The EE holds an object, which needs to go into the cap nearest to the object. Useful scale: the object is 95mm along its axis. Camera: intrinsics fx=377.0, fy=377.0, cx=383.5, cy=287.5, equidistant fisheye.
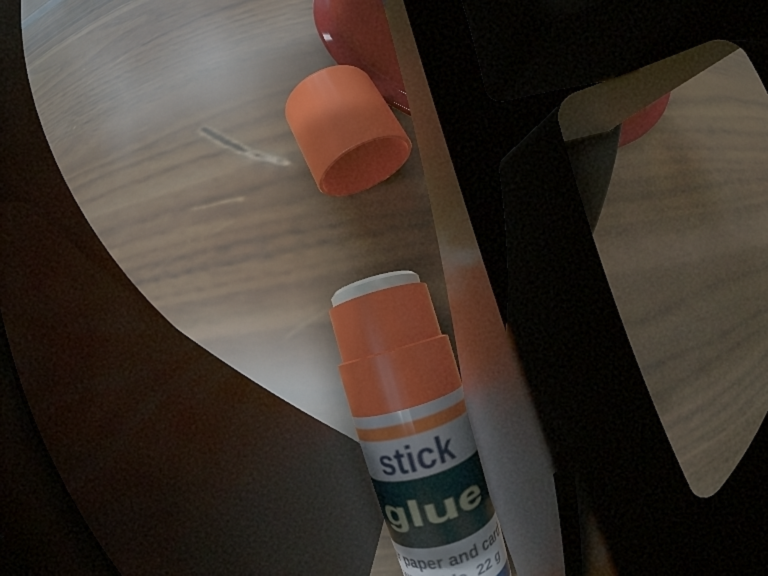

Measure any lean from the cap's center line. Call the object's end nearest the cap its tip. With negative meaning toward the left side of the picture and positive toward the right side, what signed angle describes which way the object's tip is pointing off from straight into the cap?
+10°
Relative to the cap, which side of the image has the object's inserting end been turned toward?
Right
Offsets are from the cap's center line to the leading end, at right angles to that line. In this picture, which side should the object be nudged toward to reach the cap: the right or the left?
It should be nudged toward the right.
